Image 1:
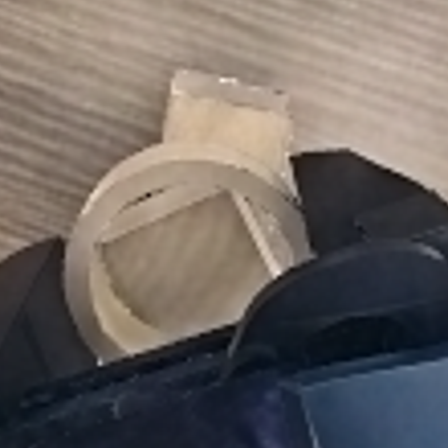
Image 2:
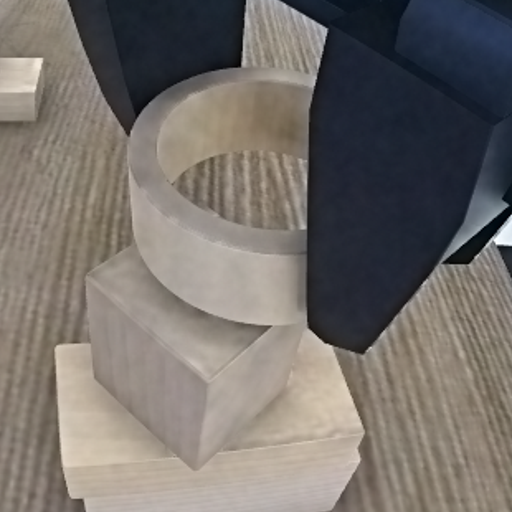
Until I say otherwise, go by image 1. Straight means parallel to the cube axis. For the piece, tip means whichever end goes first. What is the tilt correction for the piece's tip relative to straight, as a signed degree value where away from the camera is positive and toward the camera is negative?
+4°
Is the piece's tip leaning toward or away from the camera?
It's leaning toward the camera.
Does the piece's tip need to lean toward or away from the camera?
It needs to lean away from the camera.
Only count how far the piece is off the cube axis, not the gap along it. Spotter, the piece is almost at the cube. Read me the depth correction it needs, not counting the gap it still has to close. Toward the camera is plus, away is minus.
-8.8 mm
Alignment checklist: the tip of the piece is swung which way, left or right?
left
